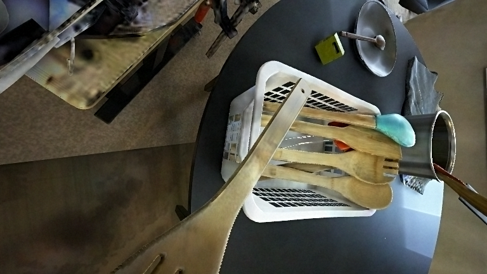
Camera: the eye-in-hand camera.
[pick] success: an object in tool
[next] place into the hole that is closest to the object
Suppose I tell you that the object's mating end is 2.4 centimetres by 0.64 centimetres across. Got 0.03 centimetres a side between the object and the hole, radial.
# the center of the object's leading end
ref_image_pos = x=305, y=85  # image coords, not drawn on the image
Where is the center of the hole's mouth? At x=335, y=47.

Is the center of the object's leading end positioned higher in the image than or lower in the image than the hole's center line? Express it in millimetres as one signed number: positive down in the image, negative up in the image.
-2.2

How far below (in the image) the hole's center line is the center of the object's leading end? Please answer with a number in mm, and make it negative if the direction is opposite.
-2.2

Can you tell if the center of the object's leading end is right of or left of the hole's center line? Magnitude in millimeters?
left, 10.6 mm

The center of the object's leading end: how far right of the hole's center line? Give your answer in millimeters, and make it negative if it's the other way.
-10.6

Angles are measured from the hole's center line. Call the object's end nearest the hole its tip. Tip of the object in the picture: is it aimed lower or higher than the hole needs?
higher

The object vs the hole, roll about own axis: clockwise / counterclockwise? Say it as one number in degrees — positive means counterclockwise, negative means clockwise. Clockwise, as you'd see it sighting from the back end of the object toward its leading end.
+8

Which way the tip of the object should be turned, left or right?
It should be turned to the left.

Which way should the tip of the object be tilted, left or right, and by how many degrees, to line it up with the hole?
Left, 3 degrees

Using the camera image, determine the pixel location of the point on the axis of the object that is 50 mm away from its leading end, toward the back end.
x=292, y=104

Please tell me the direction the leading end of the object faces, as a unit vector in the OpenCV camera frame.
[0.50, -0.59, 0.63]

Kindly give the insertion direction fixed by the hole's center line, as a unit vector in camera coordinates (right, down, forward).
[0.46, -0.55, 0.70]

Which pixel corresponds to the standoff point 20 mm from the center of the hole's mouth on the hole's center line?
x=334, y=50
